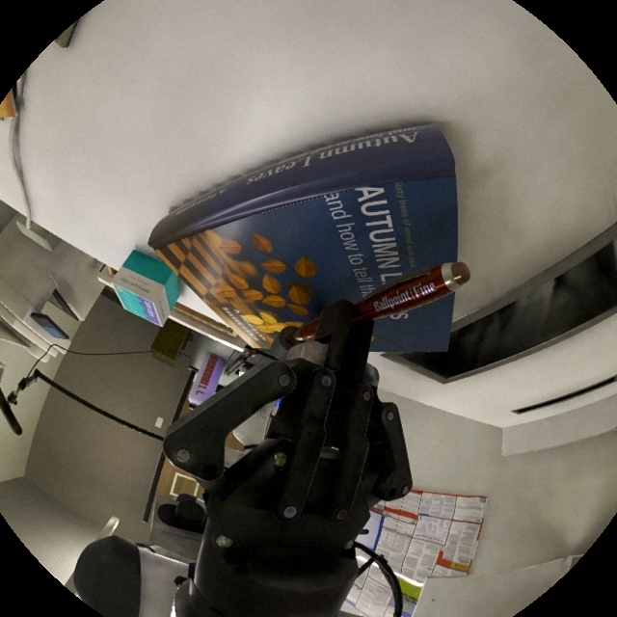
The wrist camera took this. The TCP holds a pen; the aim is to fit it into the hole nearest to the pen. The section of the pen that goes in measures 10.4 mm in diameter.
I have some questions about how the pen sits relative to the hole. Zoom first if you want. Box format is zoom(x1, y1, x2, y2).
zoom(260, 280, 360, 380)
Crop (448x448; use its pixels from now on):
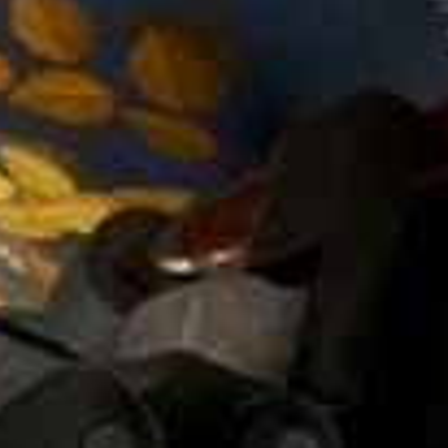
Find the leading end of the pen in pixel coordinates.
(162, 256)
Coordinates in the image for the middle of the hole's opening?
(147, 264)
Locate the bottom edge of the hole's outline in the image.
(147, 297)
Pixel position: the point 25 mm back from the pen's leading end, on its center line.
(236, 228)
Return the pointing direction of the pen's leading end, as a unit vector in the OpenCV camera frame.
[-0.48, 0.26, 0.84]
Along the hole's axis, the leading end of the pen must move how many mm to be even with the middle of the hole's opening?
2.1 mm
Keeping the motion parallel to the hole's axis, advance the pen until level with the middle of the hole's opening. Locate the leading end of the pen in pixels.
(158, 260)
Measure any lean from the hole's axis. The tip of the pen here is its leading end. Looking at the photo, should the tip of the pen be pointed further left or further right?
It should be pointed further right.
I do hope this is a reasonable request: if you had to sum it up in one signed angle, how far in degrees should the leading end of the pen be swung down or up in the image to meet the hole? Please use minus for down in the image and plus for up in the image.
-10°
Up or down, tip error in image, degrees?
Up 10°
